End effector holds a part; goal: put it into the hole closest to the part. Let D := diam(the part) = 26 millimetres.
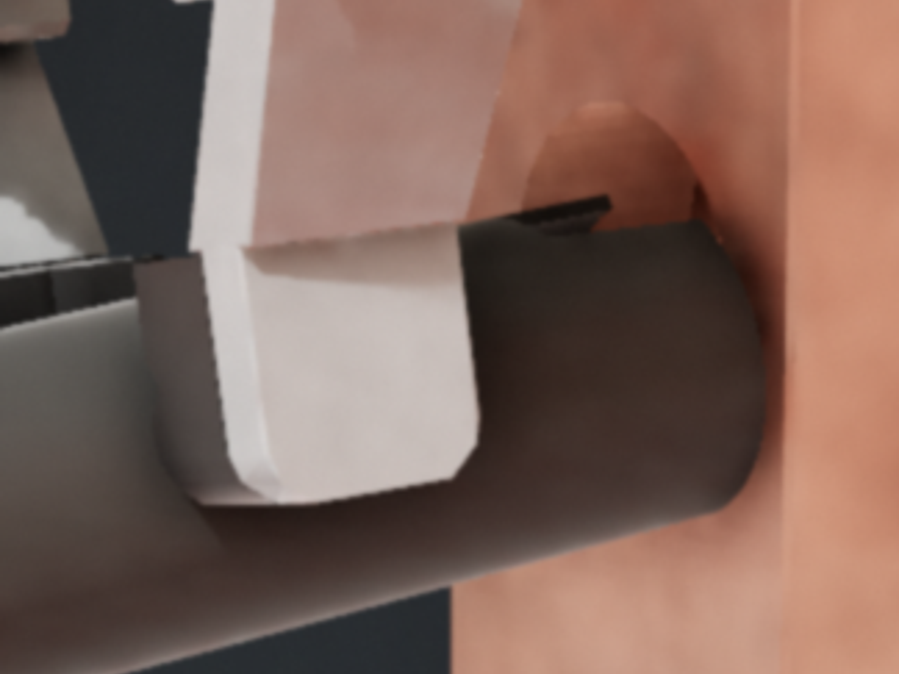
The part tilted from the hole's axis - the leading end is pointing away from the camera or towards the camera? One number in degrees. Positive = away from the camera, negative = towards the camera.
0.1

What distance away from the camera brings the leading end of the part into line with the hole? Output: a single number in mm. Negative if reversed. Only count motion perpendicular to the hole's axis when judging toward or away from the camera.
5.8

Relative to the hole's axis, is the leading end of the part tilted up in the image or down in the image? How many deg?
up, 4.5°
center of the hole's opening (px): (620, 282)
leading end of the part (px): (661, 352)
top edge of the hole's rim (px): (594, 102)
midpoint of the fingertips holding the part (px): (180, 516)
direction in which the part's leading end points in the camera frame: [0.77, -0.20, 0.60]
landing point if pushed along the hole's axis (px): (674, 350)
